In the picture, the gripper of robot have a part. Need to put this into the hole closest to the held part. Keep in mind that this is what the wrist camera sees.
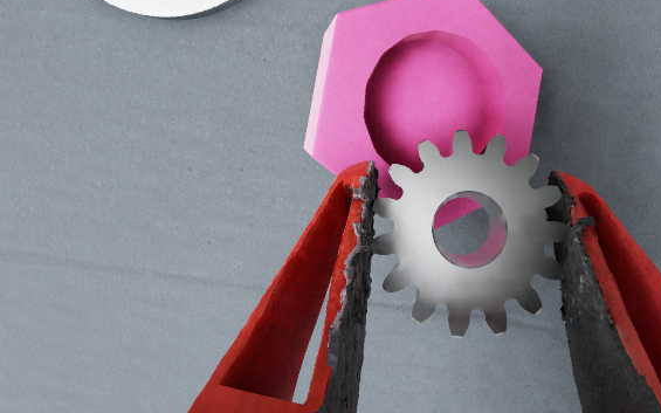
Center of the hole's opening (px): (440, 108)
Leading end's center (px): (461, 225)
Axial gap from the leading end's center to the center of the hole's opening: 16.4 mm
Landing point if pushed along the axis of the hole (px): (438, 212)
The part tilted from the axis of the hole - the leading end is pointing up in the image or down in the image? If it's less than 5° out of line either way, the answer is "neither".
Down
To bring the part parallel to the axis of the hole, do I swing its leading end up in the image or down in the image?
Up
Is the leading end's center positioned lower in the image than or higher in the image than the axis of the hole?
Lower
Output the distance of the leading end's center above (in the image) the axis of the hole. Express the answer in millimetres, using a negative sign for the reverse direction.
-30.8
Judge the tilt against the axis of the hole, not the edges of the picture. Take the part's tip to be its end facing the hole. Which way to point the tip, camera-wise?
Toward the camera.
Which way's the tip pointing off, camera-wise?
Away from the camera.
